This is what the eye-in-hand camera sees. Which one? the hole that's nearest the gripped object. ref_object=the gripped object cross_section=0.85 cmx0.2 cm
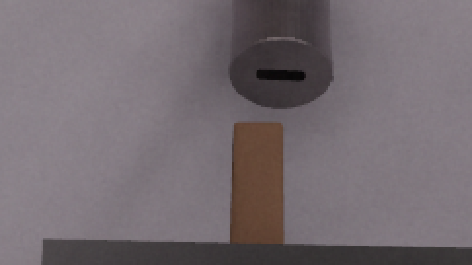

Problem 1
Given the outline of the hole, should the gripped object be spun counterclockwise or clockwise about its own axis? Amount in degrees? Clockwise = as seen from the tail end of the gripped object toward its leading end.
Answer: clockwise, 3°

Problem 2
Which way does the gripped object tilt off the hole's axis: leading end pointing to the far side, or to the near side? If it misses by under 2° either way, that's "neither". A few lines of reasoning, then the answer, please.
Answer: Leading end at (258, 123)
20 mm back along its center line: (257, 220)
If it were straight, that would be at (257, 219)
The difference has a component of 0.9 px to the far side
At about 3.74 px/mm, that's 0.9 / 3.74 = 0.2 mm
Its tail end leans asin(0.2 / 20) = 1° that way, so its leading end points to the near side
=> neither

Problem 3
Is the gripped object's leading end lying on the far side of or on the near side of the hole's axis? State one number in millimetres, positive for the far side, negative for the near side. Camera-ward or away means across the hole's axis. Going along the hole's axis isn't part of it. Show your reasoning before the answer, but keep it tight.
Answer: Leading end at (258, 123), hole at (280, 75)
Gap along the axis ≈ 16.4 mm
Pushed straight in, it lands at (259, 54)
Its miss has a component of 21.0 px to the near side
Scale that way ≈ 3.74 px/mm
Offset = 21.0 / 3.74 = 5.6 mm
=> -5.6

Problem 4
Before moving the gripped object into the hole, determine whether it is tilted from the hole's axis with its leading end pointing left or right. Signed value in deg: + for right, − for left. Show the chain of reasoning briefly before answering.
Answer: Leading end at (258, 123)
20 mm back along its center line: (257, 220)
If it were straight, that would be at (257, 219)
The difference has a component of 0.0 px right
At about 6.28 px/mm, that's 0.0 / 6.28 = 0.0 mm
Its tail end leans asin(0.0 / 20) = 0° that way
=> 0

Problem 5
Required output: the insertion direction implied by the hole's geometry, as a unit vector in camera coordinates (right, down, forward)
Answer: [0.04, -0.68, 0.73]

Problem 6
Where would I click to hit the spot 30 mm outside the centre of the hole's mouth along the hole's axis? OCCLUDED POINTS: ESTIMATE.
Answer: (281, 208)

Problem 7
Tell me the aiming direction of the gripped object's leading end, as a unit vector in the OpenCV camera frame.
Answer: [0.04, -0.69, 0.72]
